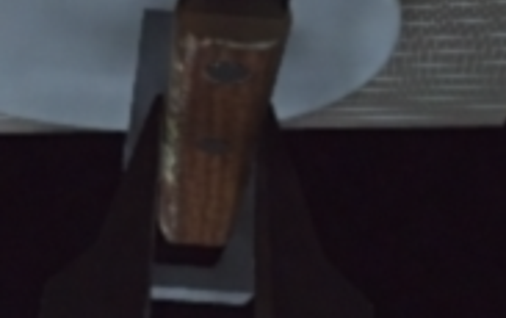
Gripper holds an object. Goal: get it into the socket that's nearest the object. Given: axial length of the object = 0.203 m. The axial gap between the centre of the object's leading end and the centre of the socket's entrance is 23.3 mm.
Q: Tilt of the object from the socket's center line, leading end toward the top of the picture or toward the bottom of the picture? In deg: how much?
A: Down, 6°
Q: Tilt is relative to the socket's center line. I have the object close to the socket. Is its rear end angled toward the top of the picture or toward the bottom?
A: Top
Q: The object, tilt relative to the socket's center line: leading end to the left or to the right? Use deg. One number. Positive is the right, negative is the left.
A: -1
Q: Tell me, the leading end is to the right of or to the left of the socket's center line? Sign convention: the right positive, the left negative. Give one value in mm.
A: 3.3
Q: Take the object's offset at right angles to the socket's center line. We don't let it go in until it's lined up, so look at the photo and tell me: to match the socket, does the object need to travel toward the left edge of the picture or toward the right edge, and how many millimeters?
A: Toward the left edge, 3.3 mm
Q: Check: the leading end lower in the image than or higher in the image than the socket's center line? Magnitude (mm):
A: Lower, 0.7 mm
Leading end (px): (198, 220)
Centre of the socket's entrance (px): (184, 231)
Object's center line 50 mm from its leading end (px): (211, 145)
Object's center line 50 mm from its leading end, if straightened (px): (205, 171)
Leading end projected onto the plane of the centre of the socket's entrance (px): (196, 234)
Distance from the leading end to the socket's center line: 3.4 mm
